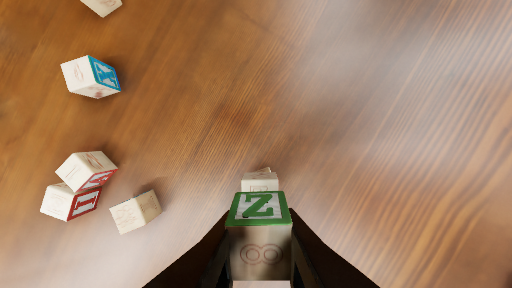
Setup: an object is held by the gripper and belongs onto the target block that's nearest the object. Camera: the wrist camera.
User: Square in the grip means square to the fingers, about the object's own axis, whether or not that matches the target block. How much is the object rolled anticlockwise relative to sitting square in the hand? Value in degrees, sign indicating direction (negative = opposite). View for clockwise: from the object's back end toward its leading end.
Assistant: 2
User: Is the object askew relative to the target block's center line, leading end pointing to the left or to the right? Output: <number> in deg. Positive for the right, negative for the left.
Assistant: 1
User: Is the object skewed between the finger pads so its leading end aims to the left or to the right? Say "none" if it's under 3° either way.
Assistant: none
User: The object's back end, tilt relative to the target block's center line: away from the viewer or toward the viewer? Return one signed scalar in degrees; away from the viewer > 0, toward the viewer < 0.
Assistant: 10
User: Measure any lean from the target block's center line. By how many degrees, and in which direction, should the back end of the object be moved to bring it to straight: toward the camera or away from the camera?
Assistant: 10°, toward the camera
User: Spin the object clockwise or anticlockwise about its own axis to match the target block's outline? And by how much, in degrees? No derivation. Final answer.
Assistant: 2° clockwise
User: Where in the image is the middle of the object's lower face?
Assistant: (260, 212)
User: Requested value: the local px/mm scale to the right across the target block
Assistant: 1.2
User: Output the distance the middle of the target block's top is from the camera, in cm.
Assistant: 13.3 cm
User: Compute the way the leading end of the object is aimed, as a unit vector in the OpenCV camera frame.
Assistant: [0.04, -0.19, 0.98]
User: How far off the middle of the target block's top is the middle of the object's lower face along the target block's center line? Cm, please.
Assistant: 2.56 cm
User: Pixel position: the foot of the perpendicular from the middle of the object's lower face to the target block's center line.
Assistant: (260, 212)
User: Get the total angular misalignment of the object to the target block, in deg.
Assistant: 10
